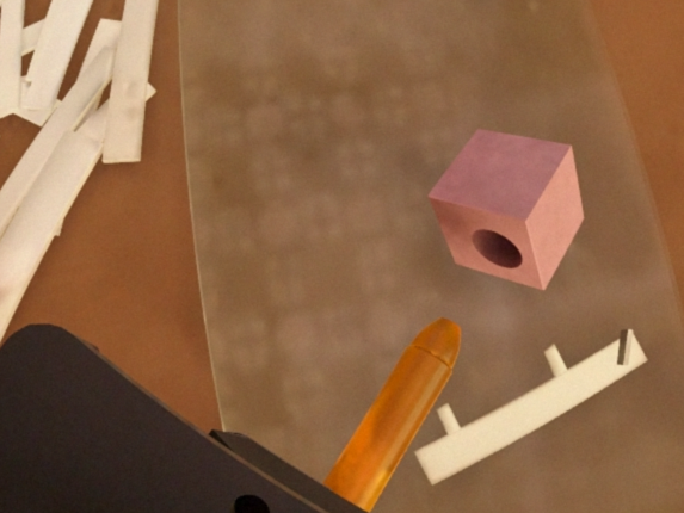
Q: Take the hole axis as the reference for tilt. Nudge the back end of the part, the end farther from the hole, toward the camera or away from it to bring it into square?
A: Toward the camera
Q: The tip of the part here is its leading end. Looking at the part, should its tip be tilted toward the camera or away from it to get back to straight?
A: away
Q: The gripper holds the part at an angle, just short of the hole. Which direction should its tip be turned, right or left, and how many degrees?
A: Right, 3 degrees
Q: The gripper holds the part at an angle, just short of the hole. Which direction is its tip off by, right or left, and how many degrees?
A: Left, 3 degrees
